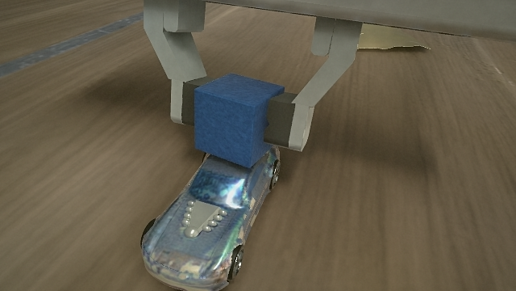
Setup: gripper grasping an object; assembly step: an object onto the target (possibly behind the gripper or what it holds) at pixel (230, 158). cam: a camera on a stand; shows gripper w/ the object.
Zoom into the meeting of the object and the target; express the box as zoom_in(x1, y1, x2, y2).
zoom_in(180, 60, 320, 200)
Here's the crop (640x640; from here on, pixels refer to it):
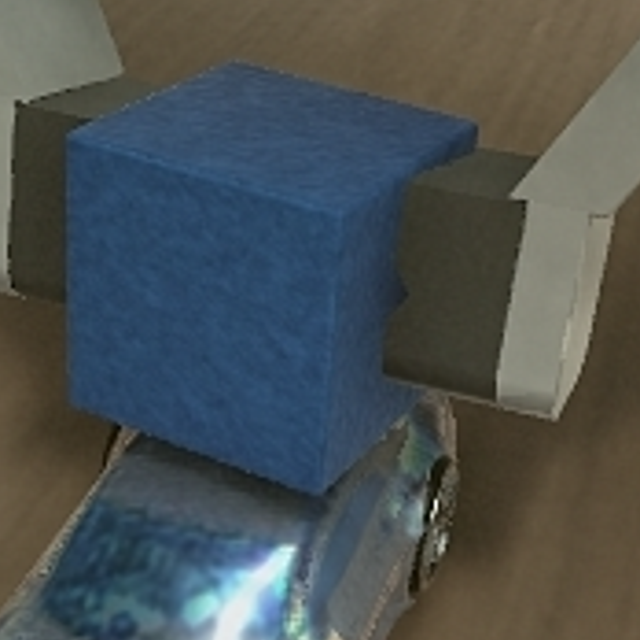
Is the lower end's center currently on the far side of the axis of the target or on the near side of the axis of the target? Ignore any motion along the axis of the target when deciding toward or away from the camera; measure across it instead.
Far side
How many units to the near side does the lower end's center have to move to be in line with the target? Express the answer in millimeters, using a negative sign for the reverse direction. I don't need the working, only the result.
6.3
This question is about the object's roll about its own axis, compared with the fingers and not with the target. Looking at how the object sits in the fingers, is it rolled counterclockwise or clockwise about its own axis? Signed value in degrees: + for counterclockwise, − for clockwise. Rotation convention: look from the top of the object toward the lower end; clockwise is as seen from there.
-10
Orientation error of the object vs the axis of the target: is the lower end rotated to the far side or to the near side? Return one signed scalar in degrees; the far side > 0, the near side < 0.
-5
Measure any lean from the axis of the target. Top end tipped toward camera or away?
away
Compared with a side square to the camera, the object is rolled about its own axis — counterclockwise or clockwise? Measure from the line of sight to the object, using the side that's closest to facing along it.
Clockwise
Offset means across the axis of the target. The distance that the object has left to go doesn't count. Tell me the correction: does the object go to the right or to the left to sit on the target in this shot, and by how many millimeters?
To the left, 2.7 millimeters
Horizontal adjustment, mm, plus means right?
-2.7 mm
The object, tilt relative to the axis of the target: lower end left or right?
Left
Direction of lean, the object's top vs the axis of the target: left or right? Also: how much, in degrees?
Right, 2°
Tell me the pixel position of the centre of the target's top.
[233, 451]
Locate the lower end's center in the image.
[264, 391]
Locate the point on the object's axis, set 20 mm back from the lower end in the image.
[277, 181]
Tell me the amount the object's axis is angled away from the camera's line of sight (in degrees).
60°
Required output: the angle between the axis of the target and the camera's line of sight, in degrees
52°
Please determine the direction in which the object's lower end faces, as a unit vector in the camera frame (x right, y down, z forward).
[-0.08, 0.87, 0.49]
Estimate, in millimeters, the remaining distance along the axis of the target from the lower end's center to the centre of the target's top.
2.0 mm
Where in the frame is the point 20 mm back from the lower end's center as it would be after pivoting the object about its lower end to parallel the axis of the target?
[269, 191]
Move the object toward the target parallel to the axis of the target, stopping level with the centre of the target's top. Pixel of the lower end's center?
[264, 409]
